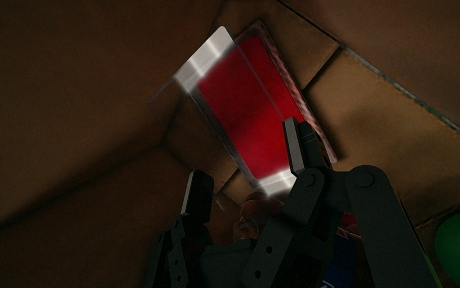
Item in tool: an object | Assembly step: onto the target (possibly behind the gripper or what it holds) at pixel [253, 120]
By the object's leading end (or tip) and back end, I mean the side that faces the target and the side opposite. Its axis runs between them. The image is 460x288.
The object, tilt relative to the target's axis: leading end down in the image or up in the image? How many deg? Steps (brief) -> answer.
Leading end at (231, 146)
10 mm back along its center line: (225, 151)
If it were straight, that would be at (226, 151)
The difference has a component of 0.3 px down in the image
At about 1.34 px/mm, that's 0.3 / 1.34 = 0.2 mm
Its back end leans asin(0.2 / 10) = 1° that way, so its leading end points up in the image
Answer: 1° up
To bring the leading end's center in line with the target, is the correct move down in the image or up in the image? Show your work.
Leading end at (231, 146), target at (253, 120)
Gap along the axis ≈ 37.4 mm
Pushed straight on, it lands at (246, 131)
Its miss has a component of 11.3 px down in the image
Scale that way ≈ 1.09 px/mm
Offset = 11.3 / 1.09 = 10.4 mm
Answer: up
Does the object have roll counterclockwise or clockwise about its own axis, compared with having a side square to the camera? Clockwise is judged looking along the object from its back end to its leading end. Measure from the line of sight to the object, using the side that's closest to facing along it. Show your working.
Across its leading end, its midline runs from (181, 69) to (278, 215)
Square to the camera, that would run from (172, 82) to (292, 210)
So it's rolled about 11° clockwise
Answer: clockwise
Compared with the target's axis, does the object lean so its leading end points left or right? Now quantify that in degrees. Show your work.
Leading end at (231, 146)
10 mm back along its center line: (225, 151)
If it were straight, that would be at (226, 151)
The difference has a component of 0.9 px left
At about 1.38 px/mm, that's 0.9 / 1.38 = 0.7 mm
Its back end leans asin(0.7 / 10) = 4° that way, so its leading end points right
Answer: 4° right
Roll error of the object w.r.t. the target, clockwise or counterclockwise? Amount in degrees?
2° counterclockwise
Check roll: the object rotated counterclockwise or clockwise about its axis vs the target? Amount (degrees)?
2° counterclockwise
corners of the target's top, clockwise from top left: (184, 84), (255, 23), (331, 161), (251, 189)
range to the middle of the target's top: 16.4 cm
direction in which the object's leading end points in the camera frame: [0.41, -0.37, 0.83]
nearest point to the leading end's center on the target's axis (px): (239, 133)
